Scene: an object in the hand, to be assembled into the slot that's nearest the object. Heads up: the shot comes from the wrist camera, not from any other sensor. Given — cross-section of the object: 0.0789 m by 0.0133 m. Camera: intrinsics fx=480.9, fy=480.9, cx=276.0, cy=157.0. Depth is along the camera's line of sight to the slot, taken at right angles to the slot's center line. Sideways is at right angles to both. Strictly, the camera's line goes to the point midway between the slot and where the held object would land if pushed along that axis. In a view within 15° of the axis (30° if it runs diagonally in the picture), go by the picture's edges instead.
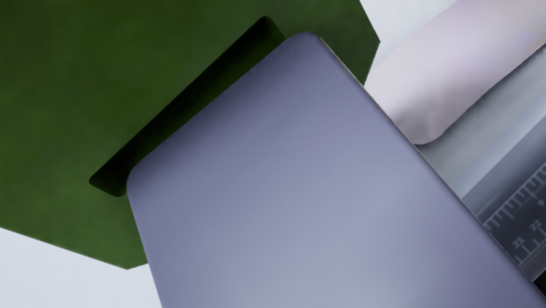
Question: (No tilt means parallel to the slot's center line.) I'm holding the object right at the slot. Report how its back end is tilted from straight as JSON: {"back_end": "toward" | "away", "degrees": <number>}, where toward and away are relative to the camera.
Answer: {"back_end": "away", "degrees": 3}

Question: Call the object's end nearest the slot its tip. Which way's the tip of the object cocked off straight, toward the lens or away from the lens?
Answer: Toward

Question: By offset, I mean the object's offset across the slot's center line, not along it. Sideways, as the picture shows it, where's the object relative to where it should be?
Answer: Too far right

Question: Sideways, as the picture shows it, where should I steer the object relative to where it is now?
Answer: Further left

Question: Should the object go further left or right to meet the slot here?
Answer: left

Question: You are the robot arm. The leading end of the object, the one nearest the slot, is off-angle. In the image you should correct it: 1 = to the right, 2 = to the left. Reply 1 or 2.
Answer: 2

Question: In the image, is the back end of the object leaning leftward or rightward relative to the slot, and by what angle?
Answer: Leftward, 5°
